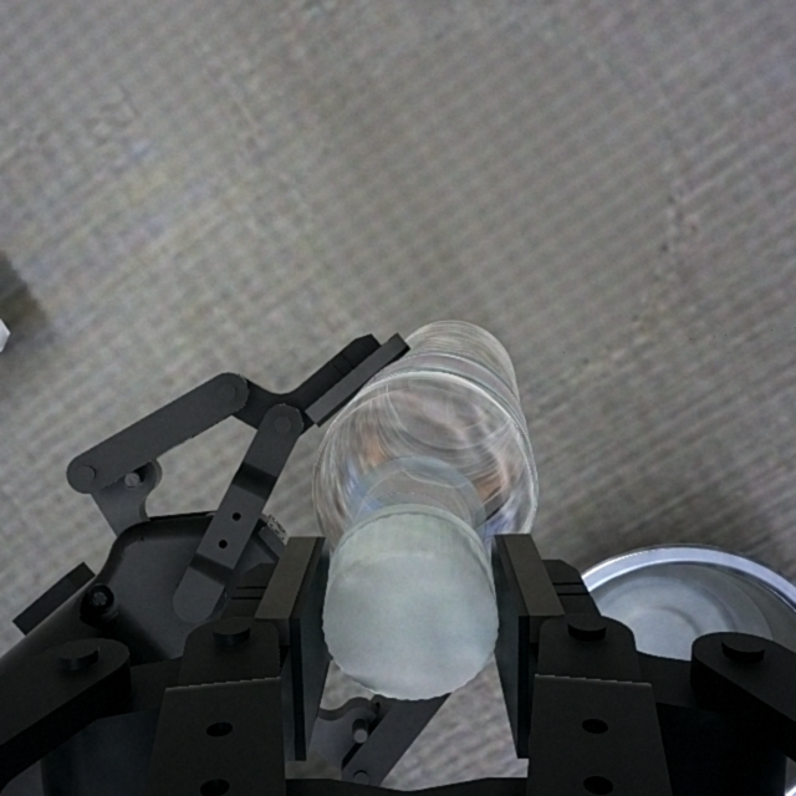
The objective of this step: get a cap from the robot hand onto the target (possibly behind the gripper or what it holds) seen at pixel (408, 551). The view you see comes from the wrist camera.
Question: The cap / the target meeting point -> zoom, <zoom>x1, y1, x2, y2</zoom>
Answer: <zoom>280, 470, 520, 710</zoom>
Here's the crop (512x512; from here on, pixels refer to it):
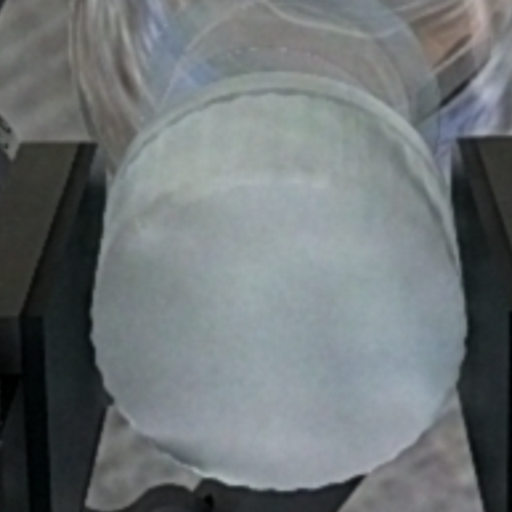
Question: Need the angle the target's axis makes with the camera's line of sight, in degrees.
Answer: 21
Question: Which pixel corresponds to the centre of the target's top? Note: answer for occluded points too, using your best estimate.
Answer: [273, 172]
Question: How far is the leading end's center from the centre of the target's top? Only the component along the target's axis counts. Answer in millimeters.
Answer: 14.2 mm
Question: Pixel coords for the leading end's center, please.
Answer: [278, 231]
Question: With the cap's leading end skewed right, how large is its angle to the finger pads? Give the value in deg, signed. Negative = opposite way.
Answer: 1
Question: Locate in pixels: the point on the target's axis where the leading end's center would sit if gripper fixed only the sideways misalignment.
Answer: [259, 231]
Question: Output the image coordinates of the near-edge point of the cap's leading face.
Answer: [316, 74]
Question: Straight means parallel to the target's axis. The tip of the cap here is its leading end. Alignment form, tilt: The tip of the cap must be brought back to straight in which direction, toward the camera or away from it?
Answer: The tip must be brought back 7° away from the camera.
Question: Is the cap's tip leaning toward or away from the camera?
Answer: It's leaning toward the camera.
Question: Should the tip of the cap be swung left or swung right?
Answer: It should be swung right.
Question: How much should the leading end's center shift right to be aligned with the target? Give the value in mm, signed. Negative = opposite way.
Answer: -1.6
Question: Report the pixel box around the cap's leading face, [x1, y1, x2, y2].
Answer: [104, 70, 454, 382]
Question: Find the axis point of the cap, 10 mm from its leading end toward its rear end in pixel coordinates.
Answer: [277, 295]
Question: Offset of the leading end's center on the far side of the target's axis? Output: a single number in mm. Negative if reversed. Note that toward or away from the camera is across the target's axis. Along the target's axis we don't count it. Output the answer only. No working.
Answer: -0.4
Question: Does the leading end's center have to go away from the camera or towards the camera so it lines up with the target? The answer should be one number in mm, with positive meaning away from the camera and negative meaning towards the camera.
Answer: 0.4
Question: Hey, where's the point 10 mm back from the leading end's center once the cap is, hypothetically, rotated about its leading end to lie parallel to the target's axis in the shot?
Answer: [268, 279]
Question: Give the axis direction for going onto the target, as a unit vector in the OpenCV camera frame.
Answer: [0.10, -0.18, 0.98]
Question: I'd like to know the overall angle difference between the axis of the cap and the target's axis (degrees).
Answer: 9
